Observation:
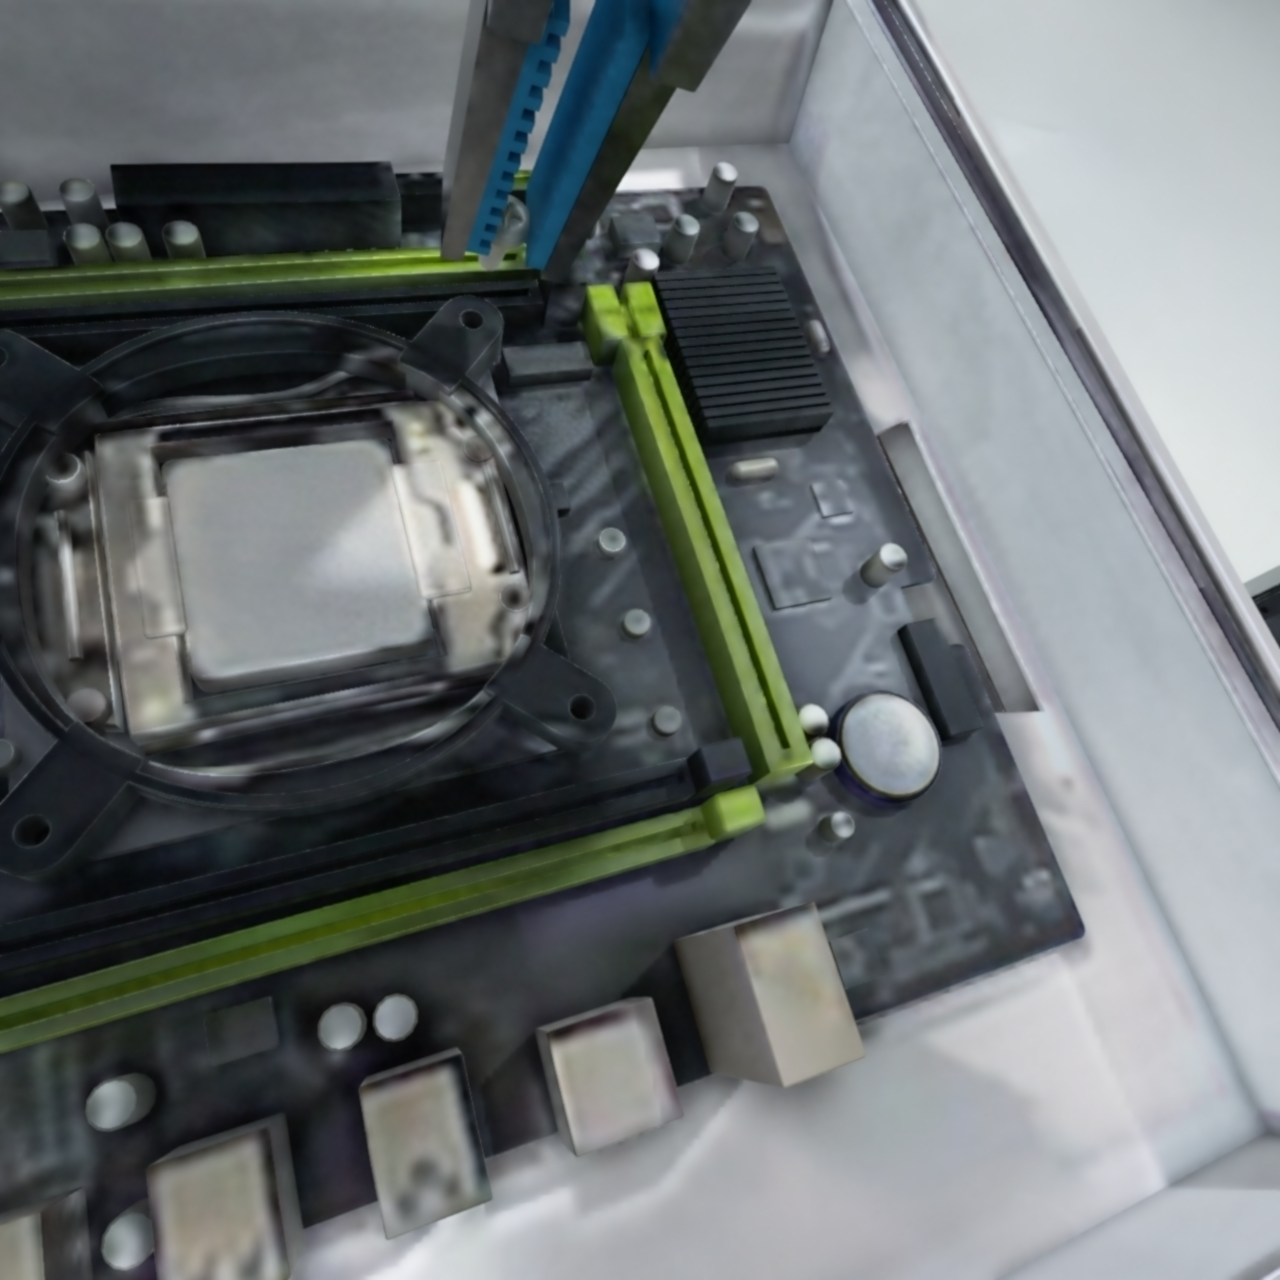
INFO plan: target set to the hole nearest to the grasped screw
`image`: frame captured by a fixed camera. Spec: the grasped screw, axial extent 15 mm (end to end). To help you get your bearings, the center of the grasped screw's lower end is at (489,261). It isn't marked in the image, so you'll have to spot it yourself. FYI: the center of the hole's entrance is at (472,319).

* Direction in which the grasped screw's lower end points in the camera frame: [-0.36, 0.10, 0.93]
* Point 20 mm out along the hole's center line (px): (479,238)
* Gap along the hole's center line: 13 mm
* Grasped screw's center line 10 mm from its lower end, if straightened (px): (493,217)
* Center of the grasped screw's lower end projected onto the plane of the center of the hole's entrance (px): (483,310)
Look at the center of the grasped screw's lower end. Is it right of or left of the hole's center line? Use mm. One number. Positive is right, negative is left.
2
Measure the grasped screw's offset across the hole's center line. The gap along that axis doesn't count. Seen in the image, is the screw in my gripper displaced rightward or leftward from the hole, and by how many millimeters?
Rightward, 2 mm
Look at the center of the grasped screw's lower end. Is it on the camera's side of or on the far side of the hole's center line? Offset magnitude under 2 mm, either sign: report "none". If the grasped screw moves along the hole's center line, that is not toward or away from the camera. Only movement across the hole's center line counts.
Far side
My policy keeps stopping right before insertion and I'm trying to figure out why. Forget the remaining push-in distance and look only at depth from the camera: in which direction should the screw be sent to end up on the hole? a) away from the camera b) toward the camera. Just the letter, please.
b
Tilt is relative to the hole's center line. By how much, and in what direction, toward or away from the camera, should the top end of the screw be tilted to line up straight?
15° away from the camera
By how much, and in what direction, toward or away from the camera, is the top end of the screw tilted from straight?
15° toward the camera
